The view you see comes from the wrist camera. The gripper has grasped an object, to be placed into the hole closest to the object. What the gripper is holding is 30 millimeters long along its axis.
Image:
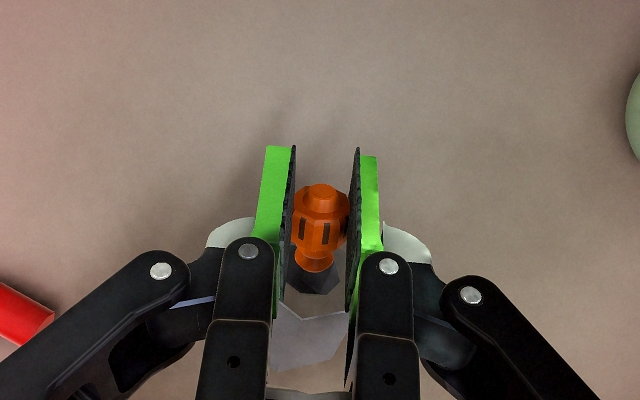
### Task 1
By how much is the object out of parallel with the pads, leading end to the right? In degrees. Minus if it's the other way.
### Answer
-1
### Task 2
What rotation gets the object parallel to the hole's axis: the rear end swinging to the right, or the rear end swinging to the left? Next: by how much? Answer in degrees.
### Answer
Right, 12 degrees
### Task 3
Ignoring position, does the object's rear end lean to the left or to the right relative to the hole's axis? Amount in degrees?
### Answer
Left, 12 degrees
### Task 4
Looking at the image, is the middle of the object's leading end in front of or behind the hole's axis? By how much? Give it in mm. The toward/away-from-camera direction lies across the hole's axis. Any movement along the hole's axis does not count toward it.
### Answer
In front, 3 mm
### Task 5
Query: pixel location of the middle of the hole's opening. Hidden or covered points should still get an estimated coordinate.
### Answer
(307, 269)
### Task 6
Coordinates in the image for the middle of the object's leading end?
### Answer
(313, 262)
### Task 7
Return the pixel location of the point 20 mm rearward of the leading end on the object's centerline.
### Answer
(319, 216)
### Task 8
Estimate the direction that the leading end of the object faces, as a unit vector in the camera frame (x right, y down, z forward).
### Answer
[-0.10, 0.80, 0.59]
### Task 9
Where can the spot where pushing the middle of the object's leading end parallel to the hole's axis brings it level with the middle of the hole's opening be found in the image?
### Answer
(307, 275)
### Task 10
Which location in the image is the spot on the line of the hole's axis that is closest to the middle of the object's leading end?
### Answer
(313, 256)
